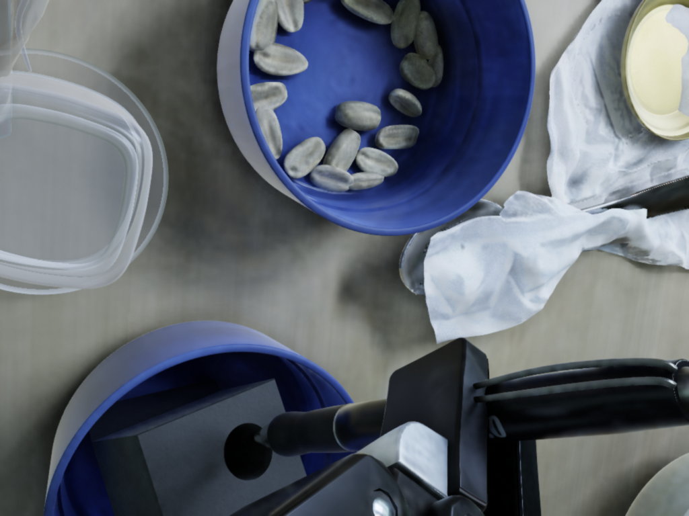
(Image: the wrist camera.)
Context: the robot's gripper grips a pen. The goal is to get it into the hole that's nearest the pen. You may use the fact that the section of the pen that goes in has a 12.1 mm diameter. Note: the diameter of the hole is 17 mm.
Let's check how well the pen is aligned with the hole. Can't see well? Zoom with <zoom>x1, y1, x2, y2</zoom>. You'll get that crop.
<zoom>150, 296, 370, 516</zoom>
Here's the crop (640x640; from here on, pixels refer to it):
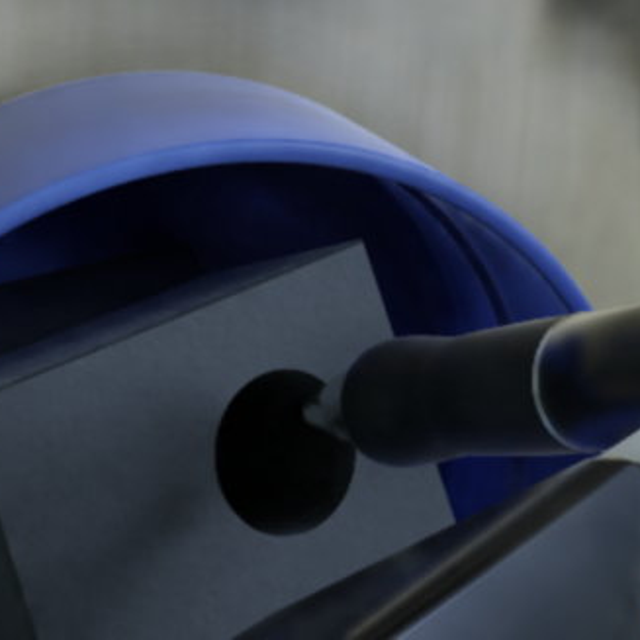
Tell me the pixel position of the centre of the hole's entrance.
[286, 451]
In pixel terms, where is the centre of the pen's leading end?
[313, 411]
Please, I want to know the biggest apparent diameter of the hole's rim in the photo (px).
168 px
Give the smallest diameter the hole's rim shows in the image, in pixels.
140 px
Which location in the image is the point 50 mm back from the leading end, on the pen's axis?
[614, 379]
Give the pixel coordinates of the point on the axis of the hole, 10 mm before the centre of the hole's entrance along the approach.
[336, 447]
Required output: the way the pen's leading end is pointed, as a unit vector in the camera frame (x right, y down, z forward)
[-0.59, 0.25, 0.76]
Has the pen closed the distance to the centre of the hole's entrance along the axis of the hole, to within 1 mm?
No
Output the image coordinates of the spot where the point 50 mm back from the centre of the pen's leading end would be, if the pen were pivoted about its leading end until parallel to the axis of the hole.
[624, 378]
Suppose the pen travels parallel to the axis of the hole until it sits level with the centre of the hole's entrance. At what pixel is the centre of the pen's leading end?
[266, 416]
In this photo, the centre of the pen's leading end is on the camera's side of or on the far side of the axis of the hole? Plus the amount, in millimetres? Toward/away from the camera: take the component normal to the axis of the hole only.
Camera's side, 2.3 mm
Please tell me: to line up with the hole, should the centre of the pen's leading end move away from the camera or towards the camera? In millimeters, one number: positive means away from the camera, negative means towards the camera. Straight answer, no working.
2.3
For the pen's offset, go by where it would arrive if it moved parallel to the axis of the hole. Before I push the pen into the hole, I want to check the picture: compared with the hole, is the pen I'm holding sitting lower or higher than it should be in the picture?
higher
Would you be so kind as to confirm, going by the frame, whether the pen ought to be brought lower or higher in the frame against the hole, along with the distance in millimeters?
Lower, 3.8 mm
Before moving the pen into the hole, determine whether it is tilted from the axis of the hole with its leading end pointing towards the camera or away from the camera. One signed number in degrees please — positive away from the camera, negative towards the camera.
1.1
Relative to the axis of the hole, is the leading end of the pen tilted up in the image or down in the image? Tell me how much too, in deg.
0.0°
